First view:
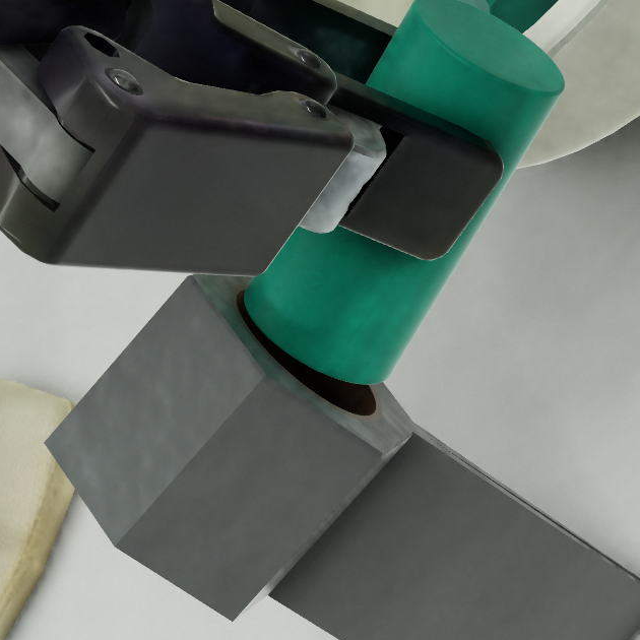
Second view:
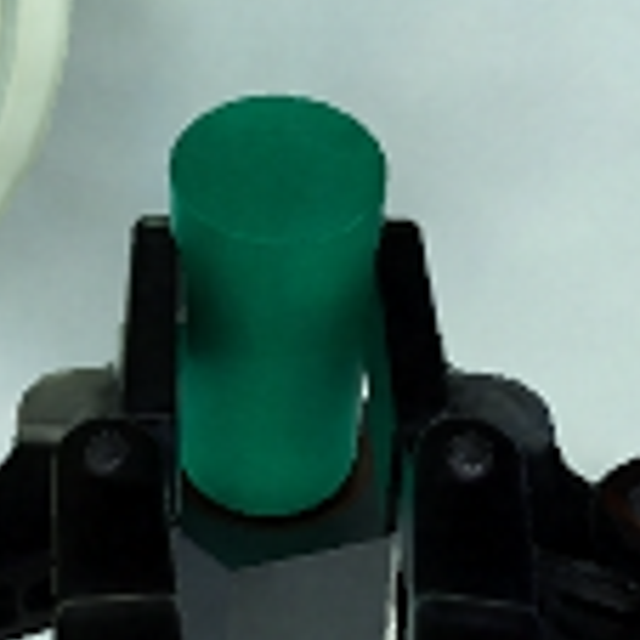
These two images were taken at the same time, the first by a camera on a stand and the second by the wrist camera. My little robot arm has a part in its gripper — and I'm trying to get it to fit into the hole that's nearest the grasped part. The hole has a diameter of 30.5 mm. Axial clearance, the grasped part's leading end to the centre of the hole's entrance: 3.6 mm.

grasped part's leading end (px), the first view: [317, 334]
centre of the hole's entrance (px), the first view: [306, 352]
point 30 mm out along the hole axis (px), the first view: [421, 222]
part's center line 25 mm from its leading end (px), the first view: [388, 214]
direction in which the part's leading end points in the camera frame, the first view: [-0.46, 0.79, 0.40]
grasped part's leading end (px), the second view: [266, 438]
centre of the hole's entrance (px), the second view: [267, 453]
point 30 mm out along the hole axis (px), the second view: [274, 301]
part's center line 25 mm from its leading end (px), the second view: [270, 336]
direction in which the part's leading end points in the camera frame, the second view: [0.00, 0.76, 0.65]
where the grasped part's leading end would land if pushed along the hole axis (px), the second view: [265, 456]
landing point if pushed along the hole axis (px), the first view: [303, 349]
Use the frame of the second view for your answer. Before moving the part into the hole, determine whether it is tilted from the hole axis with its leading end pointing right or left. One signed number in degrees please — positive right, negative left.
0
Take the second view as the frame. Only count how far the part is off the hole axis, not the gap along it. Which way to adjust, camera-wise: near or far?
Far.
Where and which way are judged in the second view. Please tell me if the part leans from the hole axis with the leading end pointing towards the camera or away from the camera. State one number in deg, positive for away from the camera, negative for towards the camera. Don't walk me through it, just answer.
12
